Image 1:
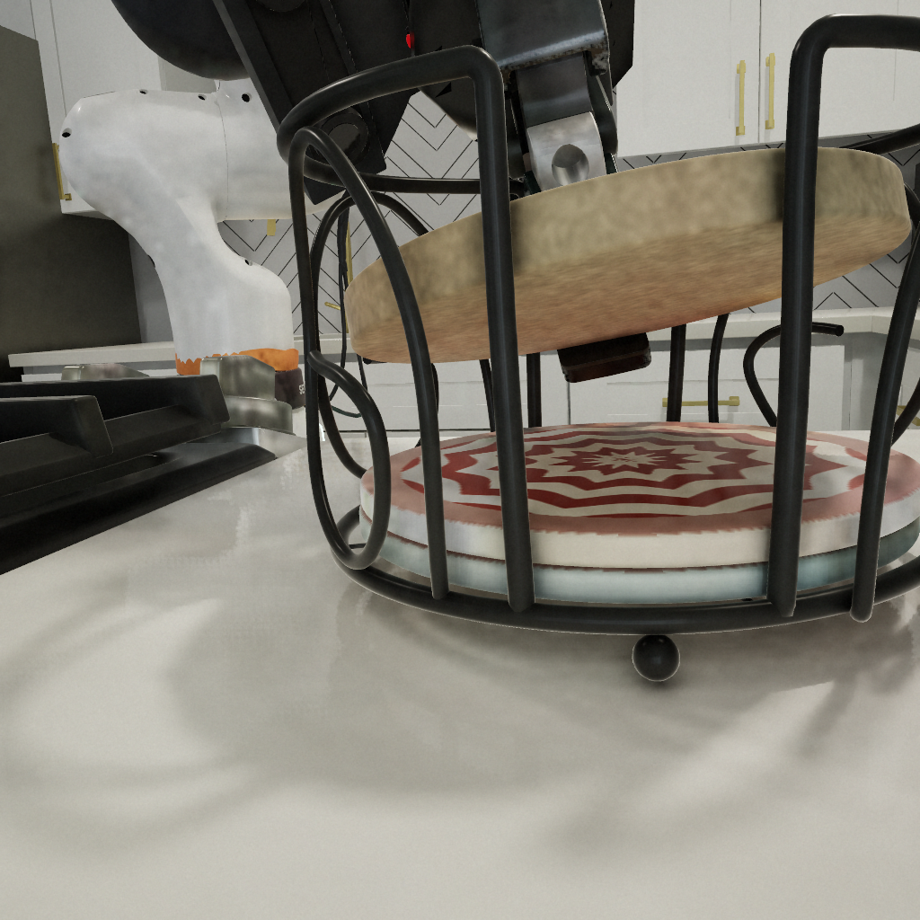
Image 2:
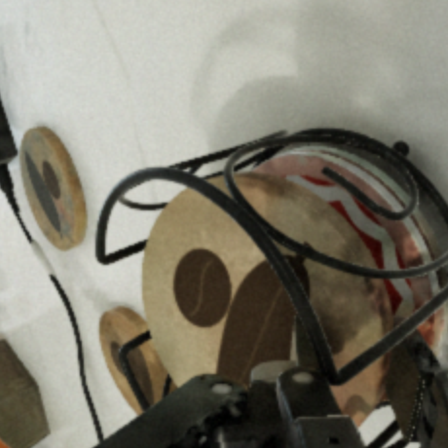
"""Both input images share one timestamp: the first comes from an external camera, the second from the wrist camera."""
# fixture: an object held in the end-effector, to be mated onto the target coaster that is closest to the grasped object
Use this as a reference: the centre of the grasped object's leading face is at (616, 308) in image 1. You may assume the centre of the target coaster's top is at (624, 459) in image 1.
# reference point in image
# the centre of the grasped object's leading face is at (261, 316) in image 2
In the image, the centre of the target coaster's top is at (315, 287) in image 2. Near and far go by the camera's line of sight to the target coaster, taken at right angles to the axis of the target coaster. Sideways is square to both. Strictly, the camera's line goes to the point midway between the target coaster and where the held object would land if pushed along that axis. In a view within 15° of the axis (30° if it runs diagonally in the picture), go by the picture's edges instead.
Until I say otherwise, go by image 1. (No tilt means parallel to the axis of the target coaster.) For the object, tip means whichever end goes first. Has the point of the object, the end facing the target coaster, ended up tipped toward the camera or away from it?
Toward the camera
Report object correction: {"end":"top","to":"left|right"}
{"end":"top","to":"right"}
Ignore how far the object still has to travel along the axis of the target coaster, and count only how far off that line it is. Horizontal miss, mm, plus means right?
-1 mm
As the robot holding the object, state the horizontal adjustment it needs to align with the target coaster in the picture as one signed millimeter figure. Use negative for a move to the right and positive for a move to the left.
-1 mm
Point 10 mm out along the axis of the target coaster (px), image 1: (623, 407)
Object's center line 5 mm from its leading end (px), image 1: (611, 282)
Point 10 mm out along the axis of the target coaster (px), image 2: (298, 298)
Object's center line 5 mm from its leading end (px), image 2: (252, 321)
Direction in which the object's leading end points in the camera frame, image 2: [0.62, -0.22, 0.76]
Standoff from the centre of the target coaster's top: 29 mm
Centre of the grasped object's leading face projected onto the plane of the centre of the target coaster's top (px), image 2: (315, 284)
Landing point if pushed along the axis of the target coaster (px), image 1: (618, 459)
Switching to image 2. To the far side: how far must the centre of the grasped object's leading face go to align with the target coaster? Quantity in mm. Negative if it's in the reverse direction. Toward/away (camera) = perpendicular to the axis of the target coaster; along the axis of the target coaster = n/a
1
